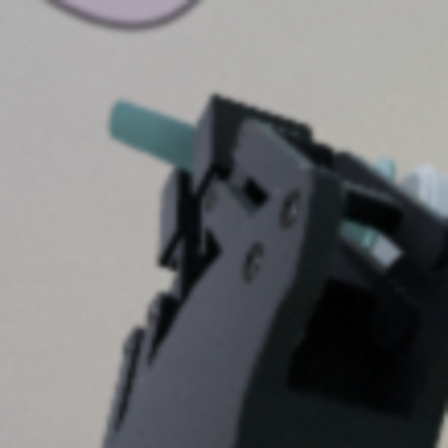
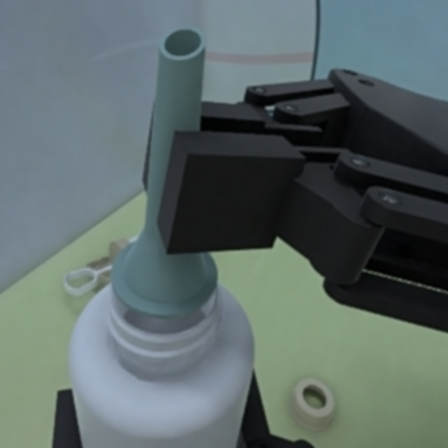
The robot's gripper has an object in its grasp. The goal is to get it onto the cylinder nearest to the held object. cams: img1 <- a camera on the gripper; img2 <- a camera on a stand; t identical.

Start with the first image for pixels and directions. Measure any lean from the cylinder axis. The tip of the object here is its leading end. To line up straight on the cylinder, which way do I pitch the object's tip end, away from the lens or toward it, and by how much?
Toward the lens, 2°
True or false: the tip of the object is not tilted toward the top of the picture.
False
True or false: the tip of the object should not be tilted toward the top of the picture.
True
